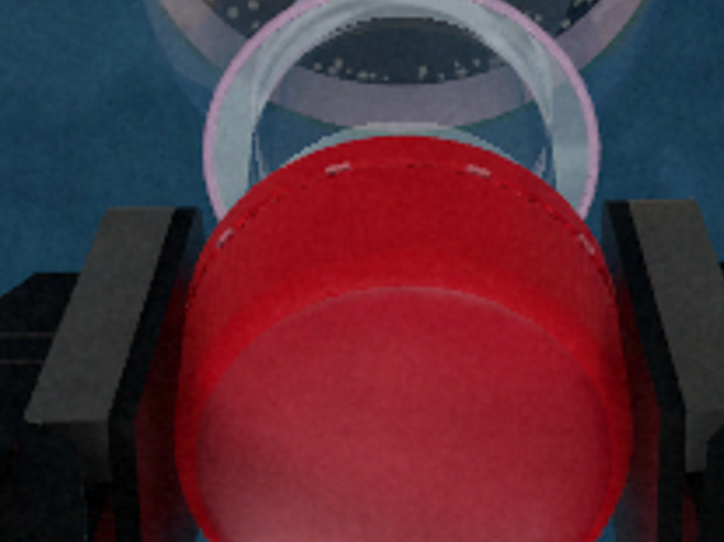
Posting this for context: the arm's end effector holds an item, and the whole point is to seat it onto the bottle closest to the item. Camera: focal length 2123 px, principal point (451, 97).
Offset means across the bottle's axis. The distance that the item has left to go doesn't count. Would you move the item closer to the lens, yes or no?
No

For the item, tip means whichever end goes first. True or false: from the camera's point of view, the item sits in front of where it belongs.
True

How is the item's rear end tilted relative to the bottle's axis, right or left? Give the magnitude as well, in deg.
right, 1 degree

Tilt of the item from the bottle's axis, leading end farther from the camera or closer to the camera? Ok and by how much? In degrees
farther, 1 degree

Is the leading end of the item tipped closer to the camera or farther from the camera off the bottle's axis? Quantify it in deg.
farther, 1 degree

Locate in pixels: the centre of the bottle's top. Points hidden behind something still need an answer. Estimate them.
(402, 264)

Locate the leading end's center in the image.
(401, 324)

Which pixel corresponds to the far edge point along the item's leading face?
(401, 499)

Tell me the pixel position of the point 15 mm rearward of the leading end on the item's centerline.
(403, 448)

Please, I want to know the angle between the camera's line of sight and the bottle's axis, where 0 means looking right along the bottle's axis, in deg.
31 degrees

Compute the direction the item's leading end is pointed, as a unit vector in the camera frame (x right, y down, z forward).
[-0.03, -0.44, 0.90]

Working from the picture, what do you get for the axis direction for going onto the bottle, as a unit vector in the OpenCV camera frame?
[-0.02, -0.45, 0.89]

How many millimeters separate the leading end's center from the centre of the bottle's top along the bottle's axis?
11 mm

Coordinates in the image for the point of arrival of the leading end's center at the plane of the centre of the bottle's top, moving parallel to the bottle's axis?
(402, 243)

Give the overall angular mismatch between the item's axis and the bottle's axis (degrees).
1 degree
